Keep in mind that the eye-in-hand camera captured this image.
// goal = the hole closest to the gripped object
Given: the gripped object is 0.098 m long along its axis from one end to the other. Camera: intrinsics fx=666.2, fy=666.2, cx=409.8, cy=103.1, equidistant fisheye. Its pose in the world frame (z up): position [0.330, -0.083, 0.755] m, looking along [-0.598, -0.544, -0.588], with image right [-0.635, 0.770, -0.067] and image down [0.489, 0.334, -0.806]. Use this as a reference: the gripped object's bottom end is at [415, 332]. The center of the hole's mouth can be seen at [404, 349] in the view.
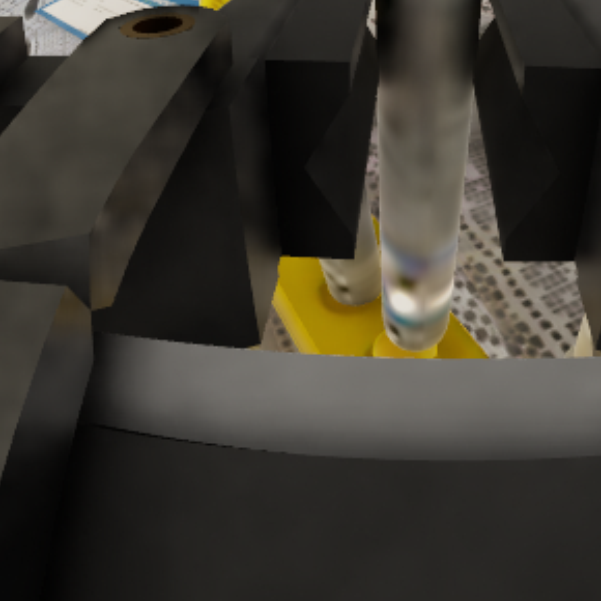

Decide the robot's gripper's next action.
Tilt the gripped object's rear end 5° left, pivoting on its bottom. Move the gripped object 3.1 mm left and 3.0 mm away from the camera. Then slide it straight in.
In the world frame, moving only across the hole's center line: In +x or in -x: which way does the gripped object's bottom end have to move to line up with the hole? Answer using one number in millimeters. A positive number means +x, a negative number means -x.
0.1
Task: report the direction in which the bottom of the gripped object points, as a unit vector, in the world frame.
[0.06, -0.06, -1.00]
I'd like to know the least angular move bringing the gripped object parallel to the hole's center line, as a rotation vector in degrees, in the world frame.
[4, 3, 0]
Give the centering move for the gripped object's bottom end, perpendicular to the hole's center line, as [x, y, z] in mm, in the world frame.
[0.1, -4.3, 0.0]
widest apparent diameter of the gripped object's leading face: 54 px
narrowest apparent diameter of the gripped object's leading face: 43 px
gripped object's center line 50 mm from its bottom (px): [421, 185]
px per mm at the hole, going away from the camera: 3.1
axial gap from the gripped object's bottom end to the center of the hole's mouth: 11.7 mm
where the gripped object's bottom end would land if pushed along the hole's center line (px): [417, 357]
